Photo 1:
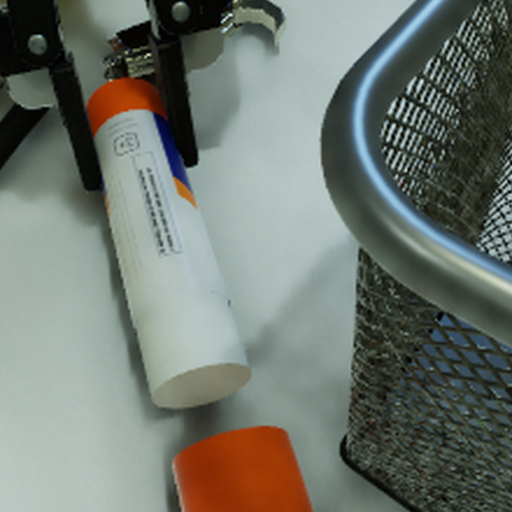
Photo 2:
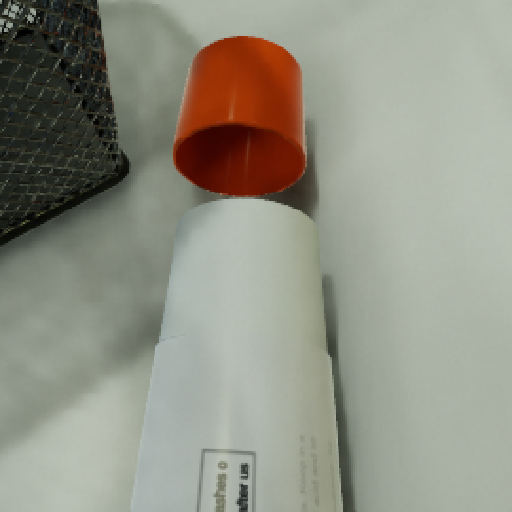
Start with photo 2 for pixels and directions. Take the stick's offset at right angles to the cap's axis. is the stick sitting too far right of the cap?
yes
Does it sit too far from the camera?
No.
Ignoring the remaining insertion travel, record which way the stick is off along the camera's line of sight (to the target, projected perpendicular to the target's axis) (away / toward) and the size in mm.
Toward, 1.7 mm
